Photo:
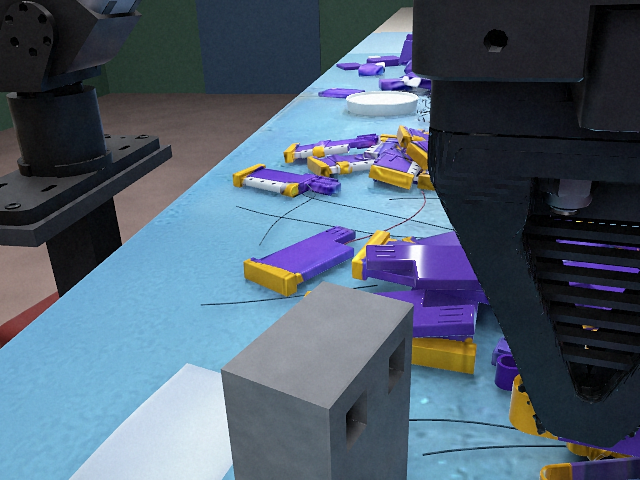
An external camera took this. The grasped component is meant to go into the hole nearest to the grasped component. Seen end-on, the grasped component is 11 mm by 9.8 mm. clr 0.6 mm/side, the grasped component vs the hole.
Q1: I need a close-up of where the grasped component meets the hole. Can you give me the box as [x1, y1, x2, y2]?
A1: [320, 220, 580, 480]
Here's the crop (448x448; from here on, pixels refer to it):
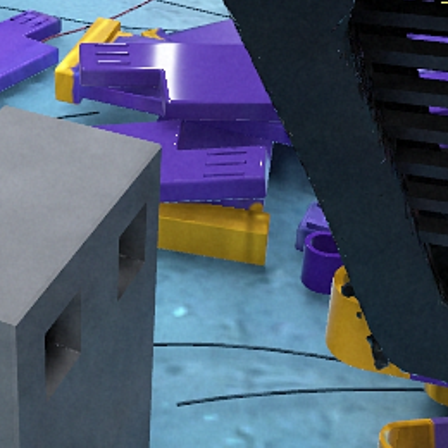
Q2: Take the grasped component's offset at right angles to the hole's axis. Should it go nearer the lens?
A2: No
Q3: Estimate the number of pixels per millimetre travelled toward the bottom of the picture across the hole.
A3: 6.4
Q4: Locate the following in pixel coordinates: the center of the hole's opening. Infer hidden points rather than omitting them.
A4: [132, 250]
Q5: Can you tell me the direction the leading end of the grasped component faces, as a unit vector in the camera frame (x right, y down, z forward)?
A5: [-0.94, -0.11, 0.32]
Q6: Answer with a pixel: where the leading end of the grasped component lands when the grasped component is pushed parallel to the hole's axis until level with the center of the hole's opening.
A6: [125, 245]
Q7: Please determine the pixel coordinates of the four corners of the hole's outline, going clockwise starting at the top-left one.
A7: [147, 201], [144, 262], [117, 301], [119, 237]
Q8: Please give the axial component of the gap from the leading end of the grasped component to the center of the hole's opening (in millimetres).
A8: 31
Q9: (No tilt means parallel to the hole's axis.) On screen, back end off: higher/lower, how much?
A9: Higher, 6°
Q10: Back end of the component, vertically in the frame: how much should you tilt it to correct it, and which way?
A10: 6°, down
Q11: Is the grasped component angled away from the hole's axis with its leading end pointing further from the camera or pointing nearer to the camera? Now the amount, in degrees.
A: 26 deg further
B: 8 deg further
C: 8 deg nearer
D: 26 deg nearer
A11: C
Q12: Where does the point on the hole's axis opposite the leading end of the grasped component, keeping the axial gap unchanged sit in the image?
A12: [331, 312]
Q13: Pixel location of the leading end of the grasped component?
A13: [328, 308]
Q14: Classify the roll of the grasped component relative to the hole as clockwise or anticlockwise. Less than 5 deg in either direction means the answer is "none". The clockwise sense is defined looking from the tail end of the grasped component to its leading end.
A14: none
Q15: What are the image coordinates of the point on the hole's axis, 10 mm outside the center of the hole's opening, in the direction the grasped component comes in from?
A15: [192, 269]
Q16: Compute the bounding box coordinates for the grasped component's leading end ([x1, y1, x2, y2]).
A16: [323, 261, 334, 355]
